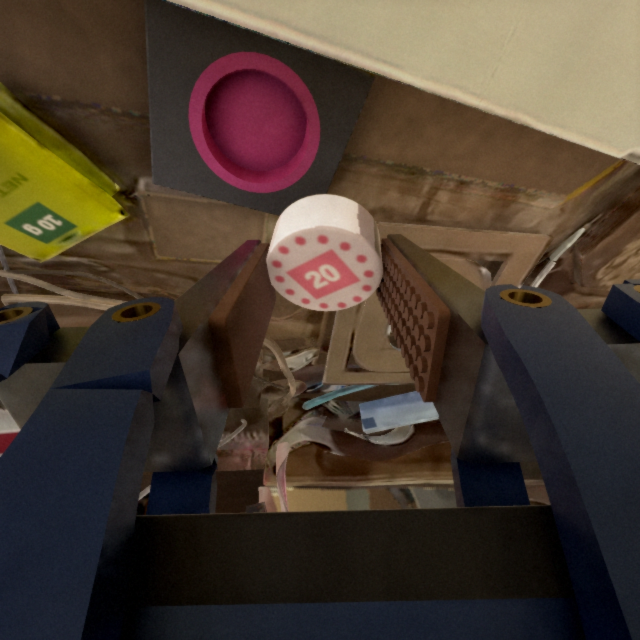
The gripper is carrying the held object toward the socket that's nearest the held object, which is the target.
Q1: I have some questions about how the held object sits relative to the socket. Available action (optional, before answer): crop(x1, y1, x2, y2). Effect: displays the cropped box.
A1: crop(90, 0, 480, 390)
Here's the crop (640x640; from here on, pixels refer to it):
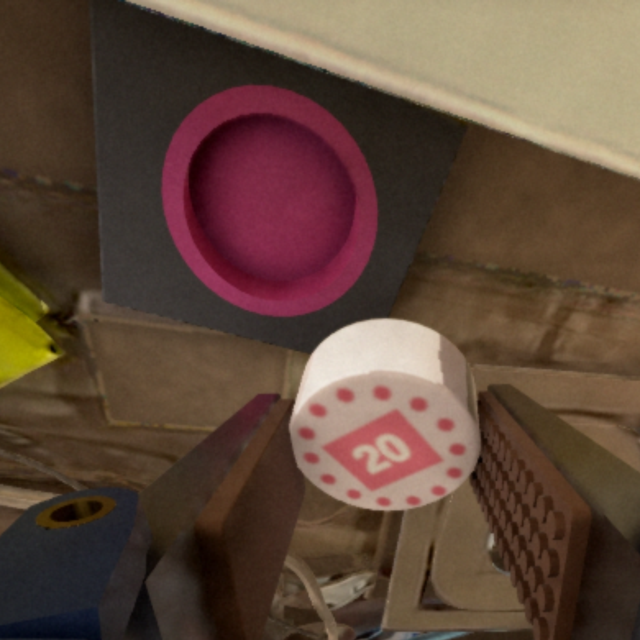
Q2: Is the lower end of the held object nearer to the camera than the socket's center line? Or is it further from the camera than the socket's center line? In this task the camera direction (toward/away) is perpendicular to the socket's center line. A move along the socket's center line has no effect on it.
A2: further
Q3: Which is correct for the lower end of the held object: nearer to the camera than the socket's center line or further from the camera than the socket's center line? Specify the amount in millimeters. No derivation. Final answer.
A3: further, 19.3 mm
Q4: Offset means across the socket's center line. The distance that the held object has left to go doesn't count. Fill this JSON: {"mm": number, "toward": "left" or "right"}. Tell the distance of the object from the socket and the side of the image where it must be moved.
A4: {"mm": 19.9, "toward": "left"}
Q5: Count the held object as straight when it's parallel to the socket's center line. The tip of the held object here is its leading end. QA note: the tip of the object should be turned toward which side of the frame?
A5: Left
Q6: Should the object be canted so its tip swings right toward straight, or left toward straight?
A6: Left
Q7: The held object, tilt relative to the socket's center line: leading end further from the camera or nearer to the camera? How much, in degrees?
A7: further, 1°
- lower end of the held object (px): (387, 398)
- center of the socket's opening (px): (274, 219)
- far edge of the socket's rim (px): (287, 301)
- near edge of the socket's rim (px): (256, 113)
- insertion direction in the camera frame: [-0.11, -0.80, 0.59]
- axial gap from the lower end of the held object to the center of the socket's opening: 37.4 mm
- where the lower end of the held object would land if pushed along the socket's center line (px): (369, 299)
